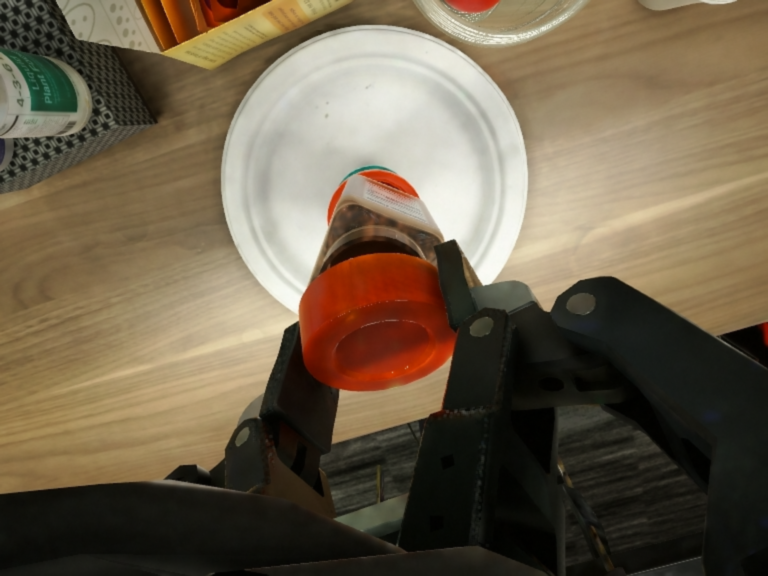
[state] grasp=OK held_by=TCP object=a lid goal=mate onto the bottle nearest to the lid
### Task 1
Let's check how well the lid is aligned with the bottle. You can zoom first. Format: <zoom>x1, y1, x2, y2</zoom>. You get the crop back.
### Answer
<zoom>260, 210, 510, 460</zoom>
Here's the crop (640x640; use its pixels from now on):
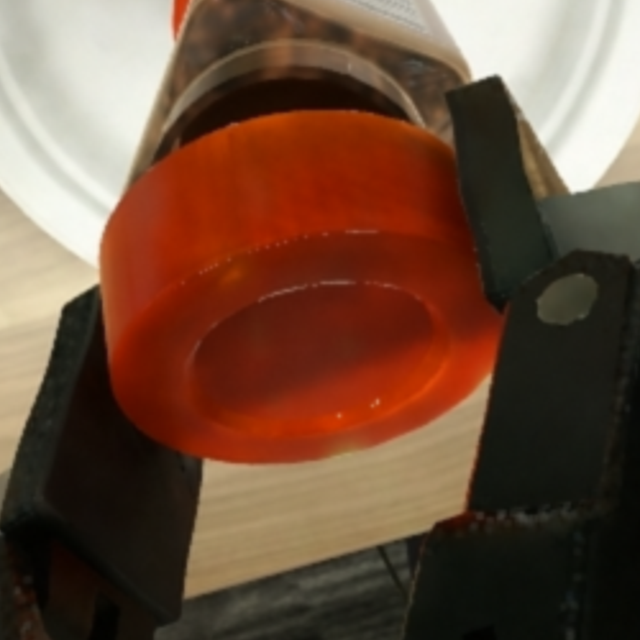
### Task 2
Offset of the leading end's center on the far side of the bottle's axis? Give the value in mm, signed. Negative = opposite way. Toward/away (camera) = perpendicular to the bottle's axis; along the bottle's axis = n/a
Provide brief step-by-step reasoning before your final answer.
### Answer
Leading end at (293, 247), bottle at (294, 212)
Gap along the axis ≈ 11.2 mm
Pushed straight on, it lands at (293, 212)
Its miss has a component of 0.2 px closer to the camera
Scale that way ≈ 7.56 px/mm
Offset = 0.2 / 7.56 = 0.0 mm
Answer: 0.0
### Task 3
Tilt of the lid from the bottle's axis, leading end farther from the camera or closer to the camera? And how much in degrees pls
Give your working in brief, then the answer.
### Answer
If it were straight, the lid would be seen about 23° from end-on
It's seen about 52° from end-on
Its back end leans 52 - 23 = 29° farther from the camera, so its leading end points closer to the camera
Answer: Closer, 29°
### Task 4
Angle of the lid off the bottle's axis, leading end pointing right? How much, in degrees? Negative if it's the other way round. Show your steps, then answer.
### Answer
Leading end at (293, 247)
10 mm back along its center line: (308, 317)
If it were straight, that would be at (293, 283)
The difference has a component of 14.6 px right
At about 9.26 px/mm, that's 14.6 / 9.26 = 1.6 mm
Its back end leans asin(1.6 / 10) = 9° that way, so its leading end points left
Answer: -9
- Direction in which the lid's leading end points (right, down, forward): [-0.17, -0.74, 0.64]
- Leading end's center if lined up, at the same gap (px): (294, 247)
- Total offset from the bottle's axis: 0.1 mm
